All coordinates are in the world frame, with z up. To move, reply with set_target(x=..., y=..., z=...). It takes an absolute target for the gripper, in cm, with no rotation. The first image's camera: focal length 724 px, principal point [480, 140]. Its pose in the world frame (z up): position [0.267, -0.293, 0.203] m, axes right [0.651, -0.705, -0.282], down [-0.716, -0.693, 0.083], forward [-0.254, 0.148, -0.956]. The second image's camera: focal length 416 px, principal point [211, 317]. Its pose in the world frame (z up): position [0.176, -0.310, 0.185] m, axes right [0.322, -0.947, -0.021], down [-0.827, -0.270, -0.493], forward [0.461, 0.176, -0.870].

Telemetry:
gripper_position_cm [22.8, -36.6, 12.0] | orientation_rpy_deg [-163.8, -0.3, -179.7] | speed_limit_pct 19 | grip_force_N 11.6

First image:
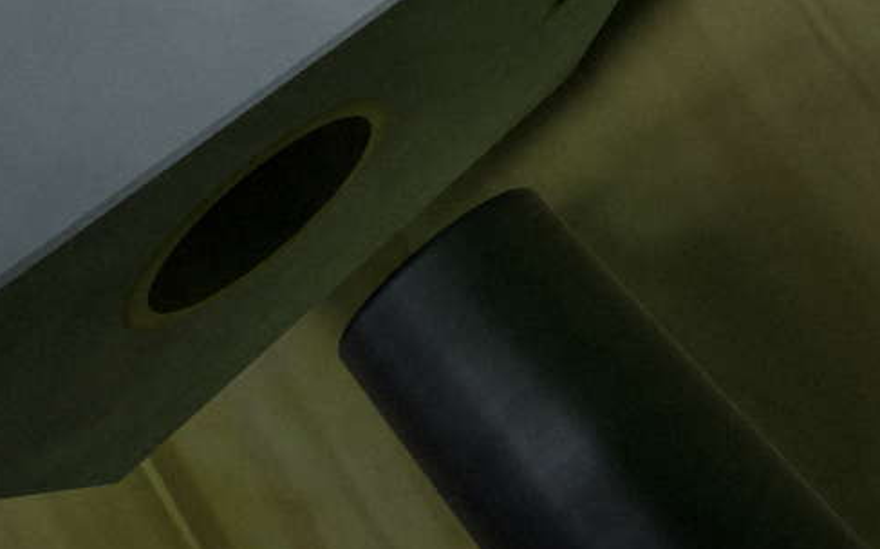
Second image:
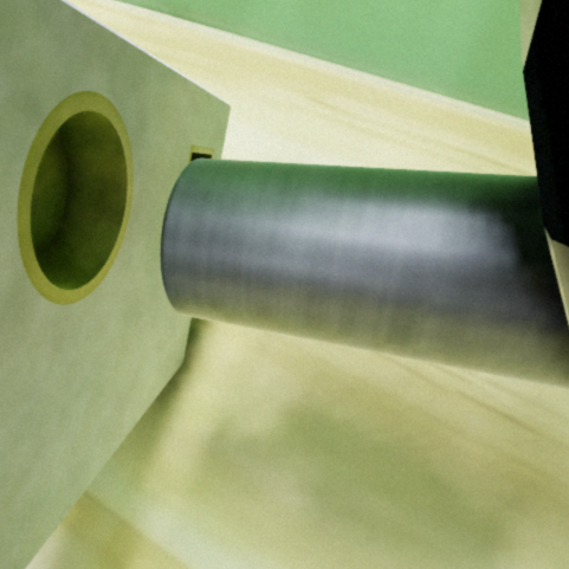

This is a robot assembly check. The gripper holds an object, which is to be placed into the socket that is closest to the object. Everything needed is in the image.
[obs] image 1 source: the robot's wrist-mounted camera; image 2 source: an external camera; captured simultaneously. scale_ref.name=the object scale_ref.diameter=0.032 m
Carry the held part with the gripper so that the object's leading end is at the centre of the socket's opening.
set_target(x=22.2, y=-34.7, z=13.0)
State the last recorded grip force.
11.6 N
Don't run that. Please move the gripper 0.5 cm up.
set_target(x=22.8, y=-36.6, z=12.5)
